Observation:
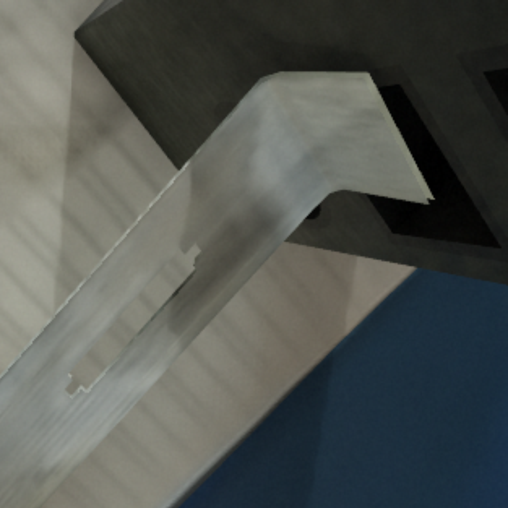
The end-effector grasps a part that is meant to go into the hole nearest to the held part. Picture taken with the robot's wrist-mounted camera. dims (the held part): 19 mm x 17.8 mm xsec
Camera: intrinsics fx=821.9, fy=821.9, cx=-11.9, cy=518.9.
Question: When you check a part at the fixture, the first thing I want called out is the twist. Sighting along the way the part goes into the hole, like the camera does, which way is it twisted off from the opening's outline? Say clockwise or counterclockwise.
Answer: clockwise
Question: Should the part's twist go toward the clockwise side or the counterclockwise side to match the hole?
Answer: counterclockwise
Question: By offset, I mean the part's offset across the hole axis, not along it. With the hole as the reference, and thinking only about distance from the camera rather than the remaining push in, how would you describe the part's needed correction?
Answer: Further from the camera
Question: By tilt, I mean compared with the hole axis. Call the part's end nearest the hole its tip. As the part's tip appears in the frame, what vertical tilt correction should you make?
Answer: Tip tilted down
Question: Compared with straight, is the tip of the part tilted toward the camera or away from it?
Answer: The tip is tilted 3° away from the camera.
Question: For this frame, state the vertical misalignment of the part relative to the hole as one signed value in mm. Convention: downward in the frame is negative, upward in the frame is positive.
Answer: +7.1 mm
